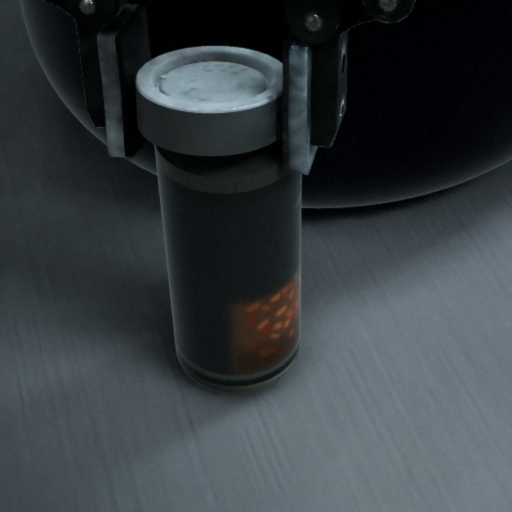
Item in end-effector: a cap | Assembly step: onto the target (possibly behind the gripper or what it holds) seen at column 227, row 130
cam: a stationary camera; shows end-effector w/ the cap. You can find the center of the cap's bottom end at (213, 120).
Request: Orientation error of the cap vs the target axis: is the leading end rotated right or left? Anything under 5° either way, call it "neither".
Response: neither
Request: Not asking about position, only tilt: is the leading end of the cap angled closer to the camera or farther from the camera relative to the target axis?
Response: Closer
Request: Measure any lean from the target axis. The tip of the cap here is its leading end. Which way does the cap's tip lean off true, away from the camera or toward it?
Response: Toward
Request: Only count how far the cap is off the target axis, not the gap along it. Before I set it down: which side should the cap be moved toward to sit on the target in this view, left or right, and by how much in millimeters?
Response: Right, 3.6 millimeters
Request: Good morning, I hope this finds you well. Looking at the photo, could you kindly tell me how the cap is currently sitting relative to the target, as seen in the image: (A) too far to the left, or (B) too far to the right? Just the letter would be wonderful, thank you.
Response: A
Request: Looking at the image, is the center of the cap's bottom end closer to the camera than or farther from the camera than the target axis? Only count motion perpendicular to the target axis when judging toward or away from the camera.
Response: Closer
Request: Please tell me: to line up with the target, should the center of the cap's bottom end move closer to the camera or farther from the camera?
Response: Farther
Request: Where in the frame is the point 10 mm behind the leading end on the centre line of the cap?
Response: (212, 86)
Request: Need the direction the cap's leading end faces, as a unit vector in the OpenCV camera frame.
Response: [0.00, 0.84, 0.55]
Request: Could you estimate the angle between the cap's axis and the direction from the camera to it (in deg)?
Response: 64°
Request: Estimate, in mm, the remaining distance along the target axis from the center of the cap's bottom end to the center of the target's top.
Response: 5.4 mm
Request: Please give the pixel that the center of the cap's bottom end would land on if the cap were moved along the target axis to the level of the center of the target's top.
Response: (214, 136)
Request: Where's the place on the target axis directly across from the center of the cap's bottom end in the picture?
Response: (226, 114)
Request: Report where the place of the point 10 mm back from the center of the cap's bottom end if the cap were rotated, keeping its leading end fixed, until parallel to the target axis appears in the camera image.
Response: (211, 89)
